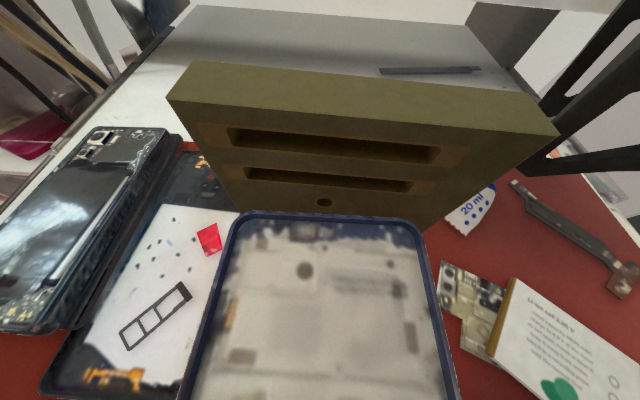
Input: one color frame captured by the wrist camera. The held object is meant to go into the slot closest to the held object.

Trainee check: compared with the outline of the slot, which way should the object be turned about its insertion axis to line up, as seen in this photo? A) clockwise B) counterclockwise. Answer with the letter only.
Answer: A
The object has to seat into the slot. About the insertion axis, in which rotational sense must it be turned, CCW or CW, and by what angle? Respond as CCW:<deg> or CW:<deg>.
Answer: CW:3
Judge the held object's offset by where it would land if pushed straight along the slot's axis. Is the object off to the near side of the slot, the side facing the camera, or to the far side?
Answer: far
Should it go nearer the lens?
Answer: Yes
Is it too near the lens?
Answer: No
